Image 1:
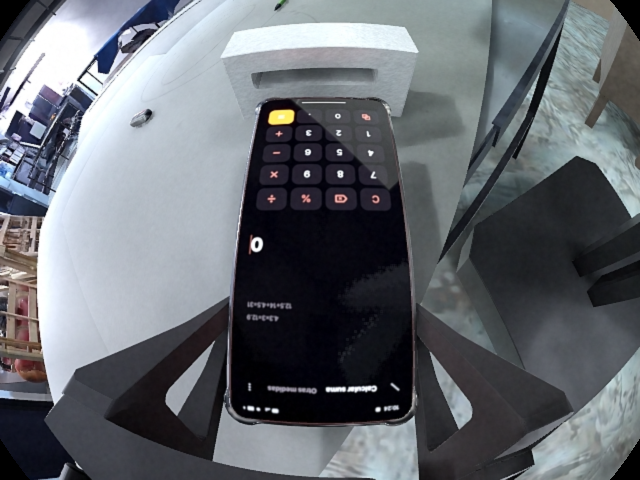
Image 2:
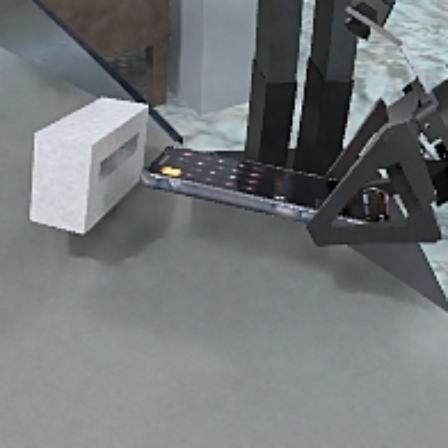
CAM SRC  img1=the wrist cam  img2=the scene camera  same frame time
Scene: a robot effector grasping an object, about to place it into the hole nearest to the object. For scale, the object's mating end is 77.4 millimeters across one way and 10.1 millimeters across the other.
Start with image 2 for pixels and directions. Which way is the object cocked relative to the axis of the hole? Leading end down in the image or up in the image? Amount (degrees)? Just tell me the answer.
0°
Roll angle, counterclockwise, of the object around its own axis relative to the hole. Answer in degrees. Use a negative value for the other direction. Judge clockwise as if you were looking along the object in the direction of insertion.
-1
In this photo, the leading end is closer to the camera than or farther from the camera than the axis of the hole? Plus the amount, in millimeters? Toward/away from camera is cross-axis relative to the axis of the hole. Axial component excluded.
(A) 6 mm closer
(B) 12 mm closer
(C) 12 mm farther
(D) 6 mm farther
D
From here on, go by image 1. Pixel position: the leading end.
(323, 100)
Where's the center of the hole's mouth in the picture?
(314, 76)
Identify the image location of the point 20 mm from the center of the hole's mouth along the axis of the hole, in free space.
(313, 95)
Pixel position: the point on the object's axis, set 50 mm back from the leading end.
(322, 167)
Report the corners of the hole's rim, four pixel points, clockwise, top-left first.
(250, 73), (379, 69), (376, 85), (254, 89)
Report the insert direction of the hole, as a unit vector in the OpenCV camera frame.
[0.00, -0.94, 0.33]
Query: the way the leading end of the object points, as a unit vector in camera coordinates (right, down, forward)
[0.01, -0.95, 0.33]
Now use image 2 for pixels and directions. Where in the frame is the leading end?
(153, 163)
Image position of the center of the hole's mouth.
(120, 156)
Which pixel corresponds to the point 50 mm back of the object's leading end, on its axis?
(223, 178)
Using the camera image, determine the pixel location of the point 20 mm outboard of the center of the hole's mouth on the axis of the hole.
(147, 161)
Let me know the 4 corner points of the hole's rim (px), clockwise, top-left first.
(100, 162), (138, 132), (136, 150), (98, 184)
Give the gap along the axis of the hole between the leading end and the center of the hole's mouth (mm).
23 mm
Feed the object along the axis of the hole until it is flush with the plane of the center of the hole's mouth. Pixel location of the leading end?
(122, 156)
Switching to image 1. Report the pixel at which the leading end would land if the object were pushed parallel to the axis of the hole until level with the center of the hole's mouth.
(323, 78)
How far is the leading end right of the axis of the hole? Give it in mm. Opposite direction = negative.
6
